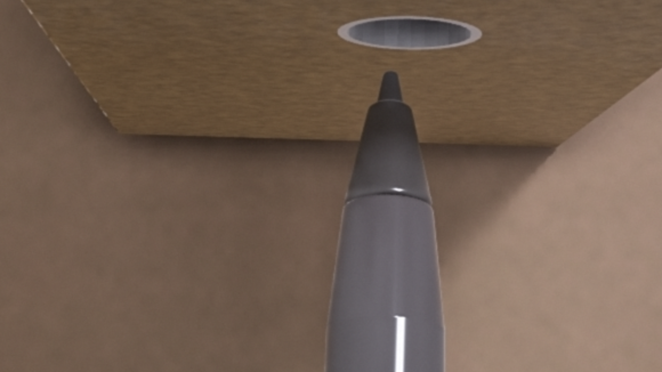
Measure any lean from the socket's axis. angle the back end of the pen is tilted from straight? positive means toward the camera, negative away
+13°
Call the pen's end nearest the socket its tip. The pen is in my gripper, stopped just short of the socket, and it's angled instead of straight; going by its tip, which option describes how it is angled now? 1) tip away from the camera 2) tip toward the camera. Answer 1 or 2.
1
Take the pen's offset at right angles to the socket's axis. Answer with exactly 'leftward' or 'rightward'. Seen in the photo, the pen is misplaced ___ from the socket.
leftward
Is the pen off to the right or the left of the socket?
It's off to the left.
